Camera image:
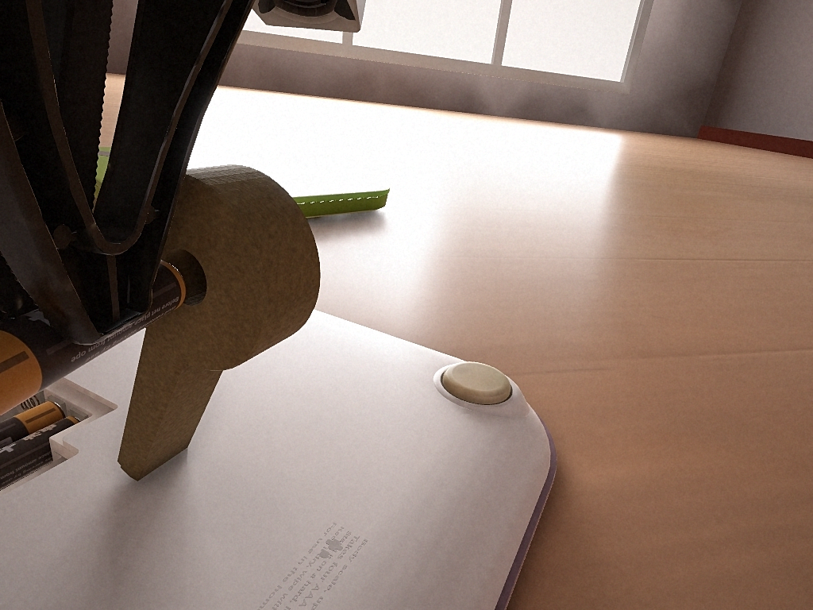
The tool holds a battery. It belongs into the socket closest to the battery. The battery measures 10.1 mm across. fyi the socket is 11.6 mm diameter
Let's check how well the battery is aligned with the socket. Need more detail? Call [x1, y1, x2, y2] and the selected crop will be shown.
[0, 160, 300, 460]
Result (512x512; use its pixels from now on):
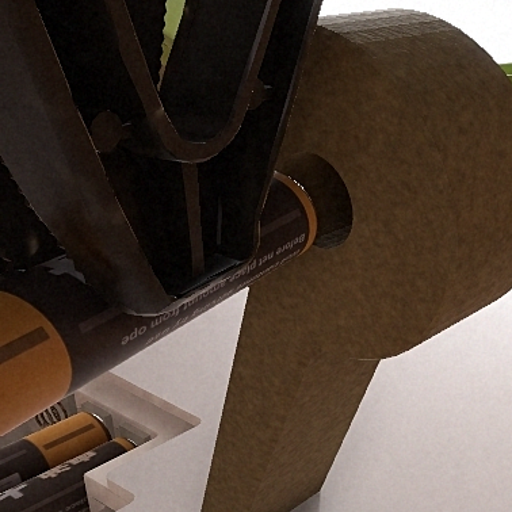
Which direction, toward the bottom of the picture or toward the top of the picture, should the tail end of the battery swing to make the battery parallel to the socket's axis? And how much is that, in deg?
6 degrees up
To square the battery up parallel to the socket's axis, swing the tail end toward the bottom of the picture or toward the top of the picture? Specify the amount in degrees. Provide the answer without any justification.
6 degrees up
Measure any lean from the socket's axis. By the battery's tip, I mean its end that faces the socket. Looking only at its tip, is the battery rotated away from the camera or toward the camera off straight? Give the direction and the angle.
Away from the camera, 13°
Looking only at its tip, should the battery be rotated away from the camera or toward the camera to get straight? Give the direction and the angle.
Toward the camera, 13°
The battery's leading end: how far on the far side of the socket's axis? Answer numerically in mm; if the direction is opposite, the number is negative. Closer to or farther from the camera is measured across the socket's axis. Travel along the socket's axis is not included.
0
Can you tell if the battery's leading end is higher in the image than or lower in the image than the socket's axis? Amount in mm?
0 mm
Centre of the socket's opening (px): (315, 201)
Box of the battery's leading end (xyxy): [238, 167, 321, 254]
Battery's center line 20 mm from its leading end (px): (140, 284)
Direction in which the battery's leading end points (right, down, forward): [0.20, -0.36, 0.91]
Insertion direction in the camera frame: [0.44, -0.31, 0.84]
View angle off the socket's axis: 52 degrees
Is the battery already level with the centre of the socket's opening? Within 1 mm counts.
No
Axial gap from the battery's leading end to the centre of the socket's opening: 5 mm
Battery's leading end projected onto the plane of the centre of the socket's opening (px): (315, 199)
